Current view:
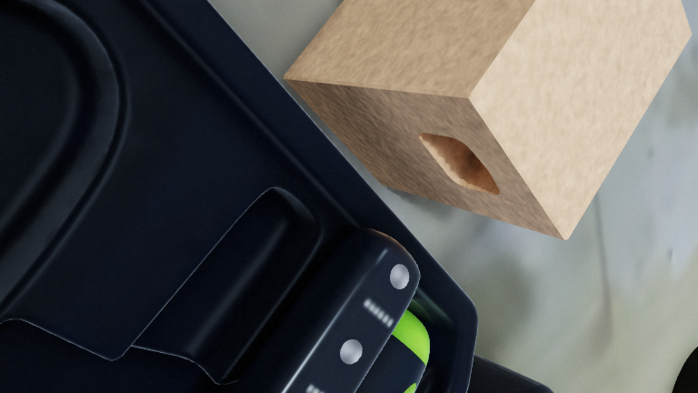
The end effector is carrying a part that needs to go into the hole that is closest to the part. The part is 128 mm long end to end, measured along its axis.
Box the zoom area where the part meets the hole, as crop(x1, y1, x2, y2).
crop(200, 0, 580, 380)
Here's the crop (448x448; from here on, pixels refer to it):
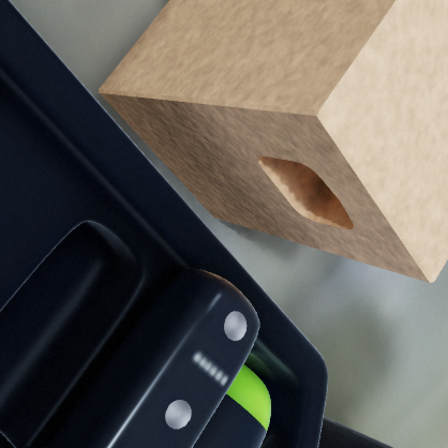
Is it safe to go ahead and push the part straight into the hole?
Not yet. Move the part 1.9 mm to the right and 2.5 mm further from the camera. Then push it straight in.
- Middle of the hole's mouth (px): x=307, y=193
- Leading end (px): x=229, y=285
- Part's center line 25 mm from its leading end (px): x=133, y=428
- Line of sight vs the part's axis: 78°
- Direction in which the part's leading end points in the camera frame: [0.56, -0.80, 0.22]
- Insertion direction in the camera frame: [0.57, -0.79, 0.22]
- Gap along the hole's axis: 20.1 mm
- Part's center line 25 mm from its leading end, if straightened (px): x=132, y=427
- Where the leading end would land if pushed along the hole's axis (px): x=300, y=182
